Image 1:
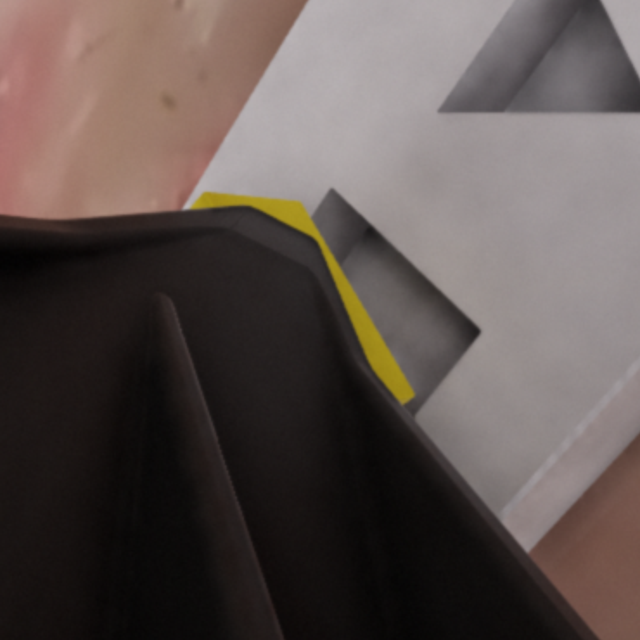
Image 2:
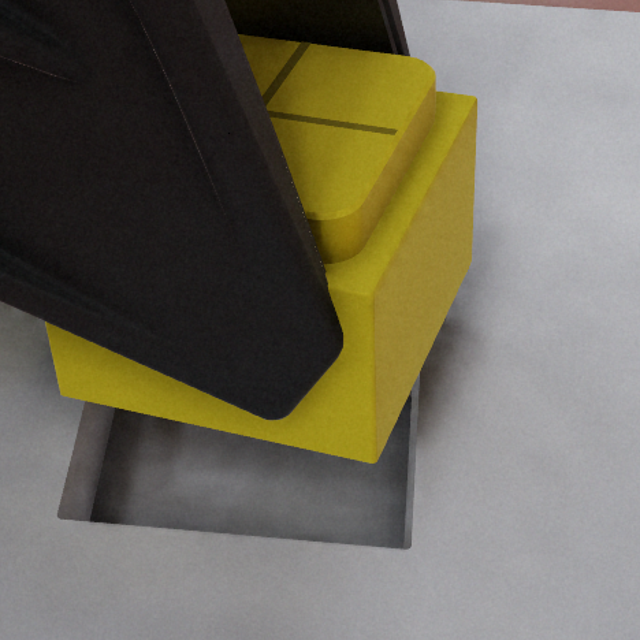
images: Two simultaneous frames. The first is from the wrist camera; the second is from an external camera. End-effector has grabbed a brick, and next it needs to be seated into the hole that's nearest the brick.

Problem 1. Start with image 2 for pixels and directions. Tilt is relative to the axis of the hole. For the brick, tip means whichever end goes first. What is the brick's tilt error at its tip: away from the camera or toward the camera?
The tip is off by 5.5° toward the camera.
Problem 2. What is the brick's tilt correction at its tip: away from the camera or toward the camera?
The tip needs 5.5° away from the camera.
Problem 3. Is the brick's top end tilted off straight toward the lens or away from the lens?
Away from the lens, 5.5 degrees.
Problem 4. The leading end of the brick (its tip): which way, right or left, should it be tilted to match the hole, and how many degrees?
Left, 4.4°
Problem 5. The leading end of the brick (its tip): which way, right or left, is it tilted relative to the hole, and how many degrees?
Right, 4.4°
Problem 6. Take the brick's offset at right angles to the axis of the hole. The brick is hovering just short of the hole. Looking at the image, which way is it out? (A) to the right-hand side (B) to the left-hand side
A
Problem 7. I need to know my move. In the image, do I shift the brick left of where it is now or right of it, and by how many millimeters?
Left of it, 2.1 mm
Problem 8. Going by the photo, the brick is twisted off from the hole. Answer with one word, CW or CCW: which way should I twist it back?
CCW
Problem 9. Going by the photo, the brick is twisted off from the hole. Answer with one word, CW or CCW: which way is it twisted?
CW
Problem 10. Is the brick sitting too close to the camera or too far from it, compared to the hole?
Too far
